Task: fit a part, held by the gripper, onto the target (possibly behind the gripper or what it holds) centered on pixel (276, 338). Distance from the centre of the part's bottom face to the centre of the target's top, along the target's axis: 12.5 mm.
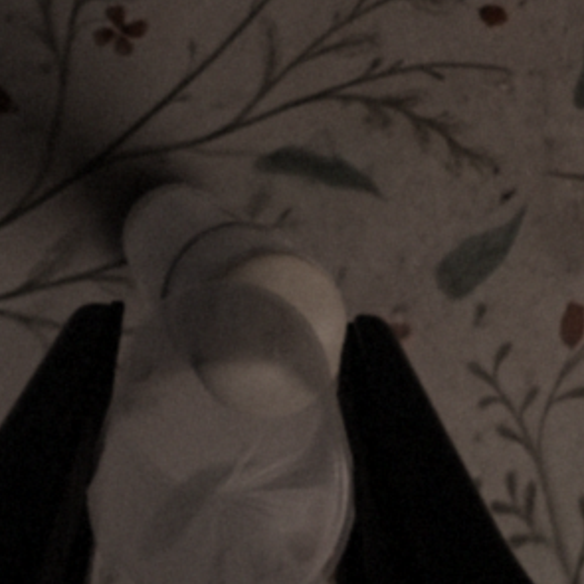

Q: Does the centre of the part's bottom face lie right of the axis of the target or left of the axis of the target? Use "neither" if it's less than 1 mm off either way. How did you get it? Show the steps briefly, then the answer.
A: Leading end at (224, 388), target at (276, 338)
Gap along the axis ≈ 12.5 mm
Pushed straight on, it lands at (204, 358)
Its miss has a component of 71.9 px left
Scale that way ≈ 7.15 px/mm
Offset = 71.9 / 7.15 = 10.1 mm
Answer: left
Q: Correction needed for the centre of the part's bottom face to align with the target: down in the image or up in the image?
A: up
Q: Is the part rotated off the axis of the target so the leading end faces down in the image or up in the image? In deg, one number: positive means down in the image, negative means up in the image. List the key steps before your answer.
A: Leading end at (224, 388)
20 mm back along its center line: (222, 470)
If it were straight, that would be at (266, 453)
The difference has a component of 14.2 px down in the image
At about 10.71 px/mm, that's 14.2 / 10.71 = 1.3 mm
Its rear end leans asin(1.3 / 20) = 4° that way, so its leading end points up in the image
Answer: -4
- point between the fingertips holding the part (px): (227, 356)
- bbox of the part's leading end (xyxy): [116, 279, 330, 498]
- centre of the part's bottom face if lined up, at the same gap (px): (303, 365)
